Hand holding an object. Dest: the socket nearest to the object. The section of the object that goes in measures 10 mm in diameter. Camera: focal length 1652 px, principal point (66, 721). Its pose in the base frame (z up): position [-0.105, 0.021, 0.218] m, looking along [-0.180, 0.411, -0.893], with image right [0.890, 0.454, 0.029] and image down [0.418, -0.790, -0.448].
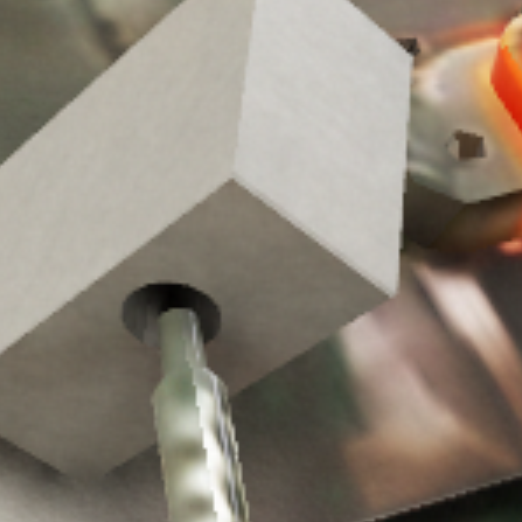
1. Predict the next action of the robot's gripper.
Swing the object's back end 13 degrees left and 3 degrees farther from the camera, pivoting on its leading end. Then slide it straight in.
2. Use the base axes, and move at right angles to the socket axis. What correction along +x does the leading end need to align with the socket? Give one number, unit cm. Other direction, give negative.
-0.09
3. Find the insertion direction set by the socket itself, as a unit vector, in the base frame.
[-0.33, 0.95, 0.00]
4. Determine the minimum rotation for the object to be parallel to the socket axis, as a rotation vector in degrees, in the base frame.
[2, 1, -13]
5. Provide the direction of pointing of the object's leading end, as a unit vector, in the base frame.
[-0.53, 0.85, -0.04]
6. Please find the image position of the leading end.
(177, 323)
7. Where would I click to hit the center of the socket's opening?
(171, 317)
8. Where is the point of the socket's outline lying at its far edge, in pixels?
(166, 350)
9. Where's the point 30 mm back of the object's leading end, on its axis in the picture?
(205, 495)
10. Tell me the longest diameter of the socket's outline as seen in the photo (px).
102 px
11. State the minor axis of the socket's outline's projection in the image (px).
68 px
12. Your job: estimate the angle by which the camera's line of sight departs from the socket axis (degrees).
49 degrees
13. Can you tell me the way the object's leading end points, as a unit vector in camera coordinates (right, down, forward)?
[-0.09, -0.87, 0.48]
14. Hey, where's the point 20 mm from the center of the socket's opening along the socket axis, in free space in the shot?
(154, 432)
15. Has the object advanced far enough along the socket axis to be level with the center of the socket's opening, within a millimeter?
yes
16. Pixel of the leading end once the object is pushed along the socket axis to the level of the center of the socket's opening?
(177, 318)
